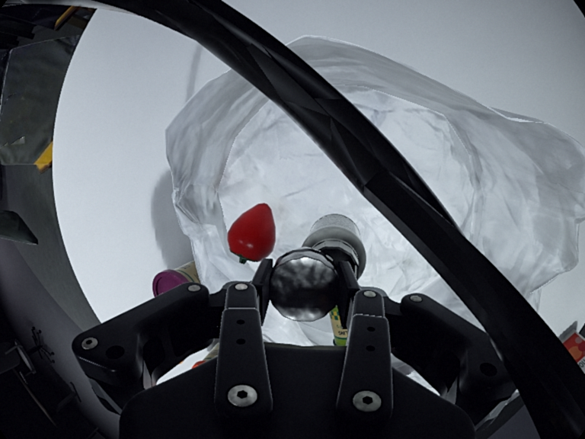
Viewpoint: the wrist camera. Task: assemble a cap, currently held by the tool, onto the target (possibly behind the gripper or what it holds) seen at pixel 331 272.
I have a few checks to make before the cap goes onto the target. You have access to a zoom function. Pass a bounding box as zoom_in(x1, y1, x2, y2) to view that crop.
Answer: zoom_in(250, 180, 430, 360)
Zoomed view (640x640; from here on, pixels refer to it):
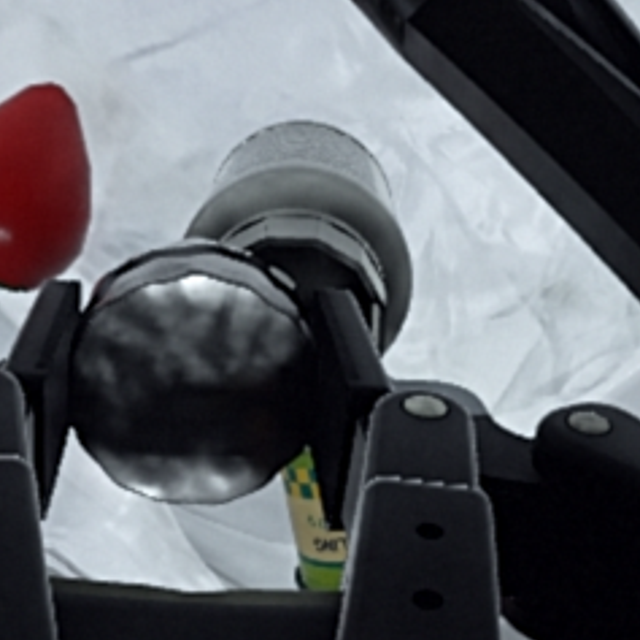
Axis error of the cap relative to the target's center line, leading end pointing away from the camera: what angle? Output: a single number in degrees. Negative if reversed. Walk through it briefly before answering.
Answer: If it were straight, the cap would be seen about 26° from end-on
It's seen about 23° from end-on
Its tail end leans 26 - 23 = 3° nearer to the camera, so its leading end points further from the camera
Answer: 3
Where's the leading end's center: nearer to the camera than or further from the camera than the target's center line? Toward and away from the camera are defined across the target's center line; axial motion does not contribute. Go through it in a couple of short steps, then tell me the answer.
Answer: Leading end at [194, 357], target at [288, 330]
Gap along the axis ≈ 9.6 mm
Pushed straight on, it lands at [202, 334]
Its miss has a component of 22.8 px further from the camera
Scale that way ≈ 5.39 px/mm
Offset = 22.8 / 5.39 = 4.2 mm
Answer: further
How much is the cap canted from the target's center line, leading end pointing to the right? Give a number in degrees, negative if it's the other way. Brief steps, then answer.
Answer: Leading end at [194, 357]
10 mm back along its center line: [192, 383]
If it were straight, that would be at [184, 384]
The difference has a component of 7.7 px to the right
At about 6.61 px/mm, that's 7.7 / 6.61 = 1.2 mm
Its tail end leans asin(1.2 / 10) = 7° that way, so its leading end points to the left
Answer: -7
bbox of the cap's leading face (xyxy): [71, 237, 316, 463]
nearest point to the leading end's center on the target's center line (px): [286, 353]
